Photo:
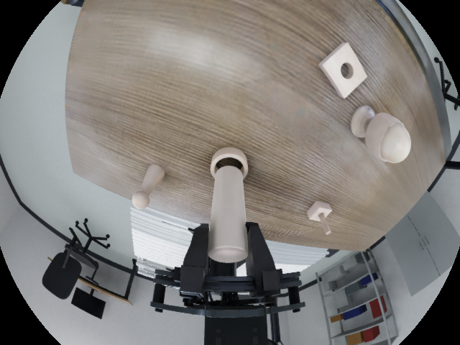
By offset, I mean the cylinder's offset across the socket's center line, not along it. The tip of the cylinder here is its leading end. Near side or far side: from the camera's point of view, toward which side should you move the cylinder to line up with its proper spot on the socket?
Near side
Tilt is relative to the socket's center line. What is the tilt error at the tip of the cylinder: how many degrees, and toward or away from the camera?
2° toward the camera
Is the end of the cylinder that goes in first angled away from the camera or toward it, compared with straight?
toward
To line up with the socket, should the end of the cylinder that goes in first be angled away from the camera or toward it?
away
